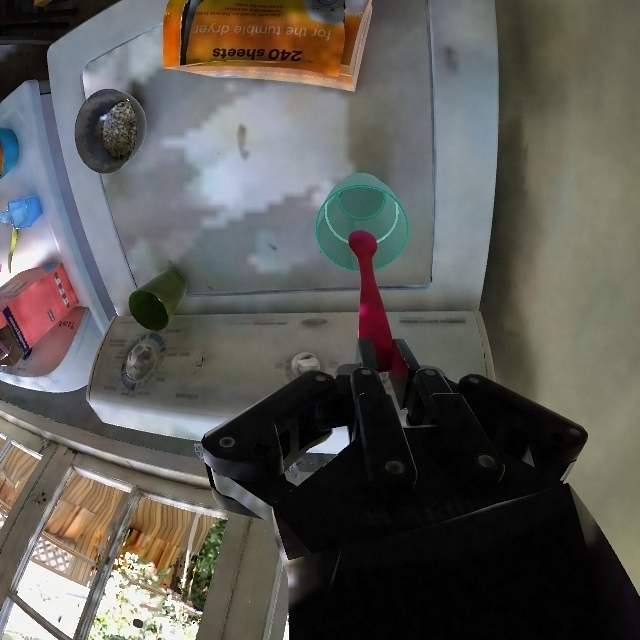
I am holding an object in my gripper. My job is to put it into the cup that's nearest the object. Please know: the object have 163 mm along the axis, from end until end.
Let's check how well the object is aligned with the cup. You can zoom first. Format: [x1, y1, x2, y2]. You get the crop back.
[300, 160, 460, 320]
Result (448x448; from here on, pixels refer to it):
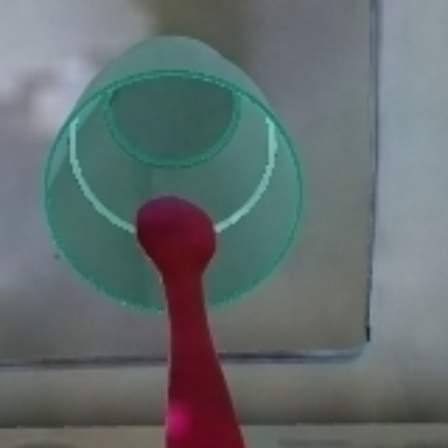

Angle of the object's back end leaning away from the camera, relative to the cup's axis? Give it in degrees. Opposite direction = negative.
6.7

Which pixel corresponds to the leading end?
[172, 198]

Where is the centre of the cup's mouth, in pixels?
[173, 197]

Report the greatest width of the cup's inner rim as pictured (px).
250

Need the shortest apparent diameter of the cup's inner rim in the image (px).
232

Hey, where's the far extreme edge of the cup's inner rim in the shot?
[171, 309]

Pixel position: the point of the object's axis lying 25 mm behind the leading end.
[177, 234]

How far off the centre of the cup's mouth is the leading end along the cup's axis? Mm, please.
Hard to tell at this size: probably 0 to 13 mm. A closer look would help.

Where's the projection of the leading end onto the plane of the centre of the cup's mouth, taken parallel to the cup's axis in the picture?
[172, 197]

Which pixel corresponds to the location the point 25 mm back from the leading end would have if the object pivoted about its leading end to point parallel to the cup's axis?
[172, 225]
